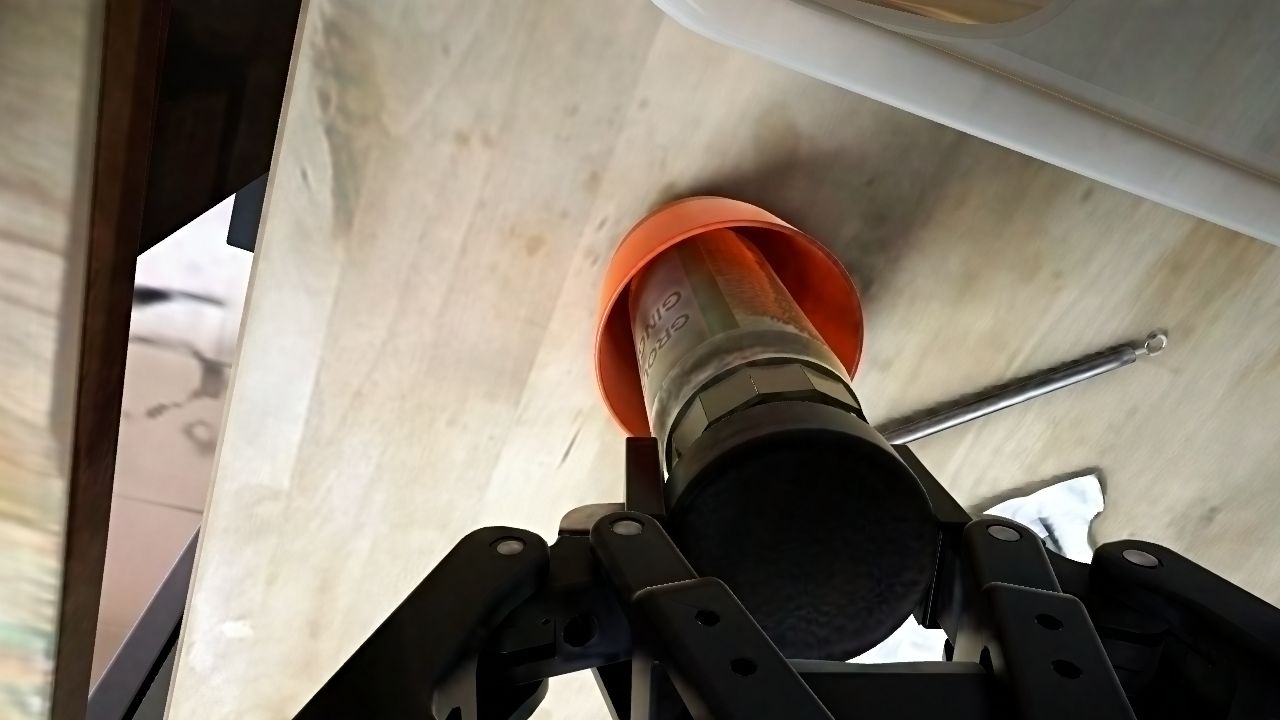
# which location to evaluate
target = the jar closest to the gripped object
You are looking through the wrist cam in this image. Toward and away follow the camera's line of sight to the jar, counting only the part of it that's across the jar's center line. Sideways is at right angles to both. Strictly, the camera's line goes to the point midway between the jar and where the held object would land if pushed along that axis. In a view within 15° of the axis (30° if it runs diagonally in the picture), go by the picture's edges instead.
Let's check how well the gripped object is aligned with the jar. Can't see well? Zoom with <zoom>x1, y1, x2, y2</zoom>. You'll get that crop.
<zoom>610, 280, 1050, 720</zoom>
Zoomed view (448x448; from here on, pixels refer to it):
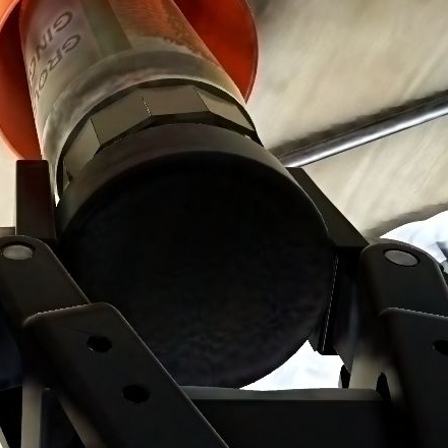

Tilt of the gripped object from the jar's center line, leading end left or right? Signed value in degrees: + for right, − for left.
1

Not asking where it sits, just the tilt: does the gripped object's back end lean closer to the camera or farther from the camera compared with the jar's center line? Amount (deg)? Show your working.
If it were straight, the gripped object would be seen about 42° from end-on
It's seen about 31° from end-on
Its back end leans 42 - 31 = 11° closer to the camera, so its leading end points farther from the camera
=> 11° closer

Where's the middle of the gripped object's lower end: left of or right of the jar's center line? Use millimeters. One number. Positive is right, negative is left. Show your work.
Leading end at (176, 241), jar at (174, 203)
Gap along the axis ≈ 10.6 mm
Pushed straight on, it lands at (161, 208)
Its miss has a component of 13.7 px left
Scale that way ≈ 4.99 px/mm
Offset = 13.7 / 4.99 = 2.7 mm
=> -2.7
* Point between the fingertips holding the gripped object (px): (153, 200)
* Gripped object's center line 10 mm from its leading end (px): (187, 269)
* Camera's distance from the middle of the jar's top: 15.8 cm
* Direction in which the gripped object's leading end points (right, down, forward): [-0.02, -0.29, 0.96]
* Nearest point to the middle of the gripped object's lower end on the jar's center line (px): (189, 236)
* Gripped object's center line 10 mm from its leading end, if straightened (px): (192, 277)
